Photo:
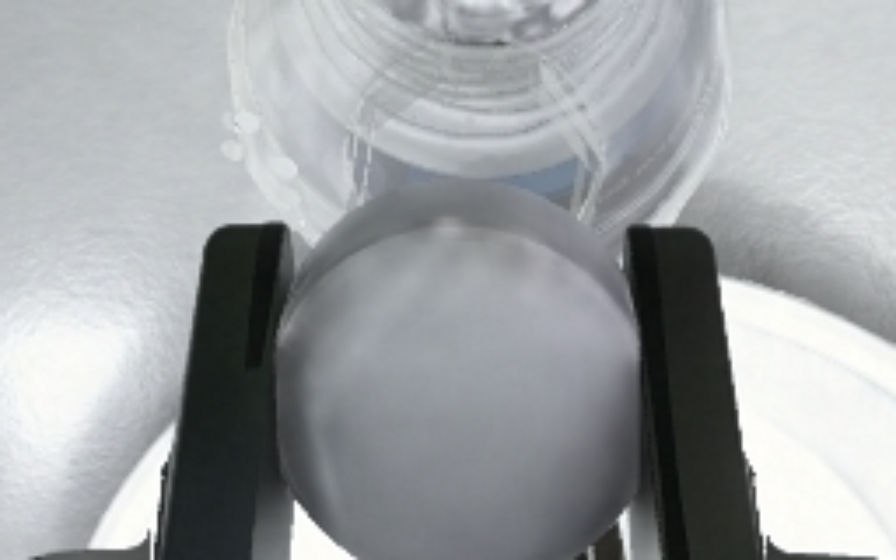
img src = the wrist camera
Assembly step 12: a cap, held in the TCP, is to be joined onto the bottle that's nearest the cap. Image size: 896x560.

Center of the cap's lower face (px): (461, 348)
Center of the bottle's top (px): (471, 192)
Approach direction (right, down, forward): [0.08, -0.18, 0.98]

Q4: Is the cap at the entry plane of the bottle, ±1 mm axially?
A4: No
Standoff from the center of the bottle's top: 19 mm
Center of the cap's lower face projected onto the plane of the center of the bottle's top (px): (465, 262)
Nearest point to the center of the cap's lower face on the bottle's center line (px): (467, 269)

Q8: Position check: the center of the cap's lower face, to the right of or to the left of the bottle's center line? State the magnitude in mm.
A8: 0 mm

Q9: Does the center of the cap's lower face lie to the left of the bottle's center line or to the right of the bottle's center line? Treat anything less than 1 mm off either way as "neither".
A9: neither

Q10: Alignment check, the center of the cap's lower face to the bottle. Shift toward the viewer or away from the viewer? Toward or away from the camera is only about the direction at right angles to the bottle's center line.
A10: Toward

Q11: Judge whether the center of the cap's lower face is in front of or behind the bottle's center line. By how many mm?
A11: 7 mm behind
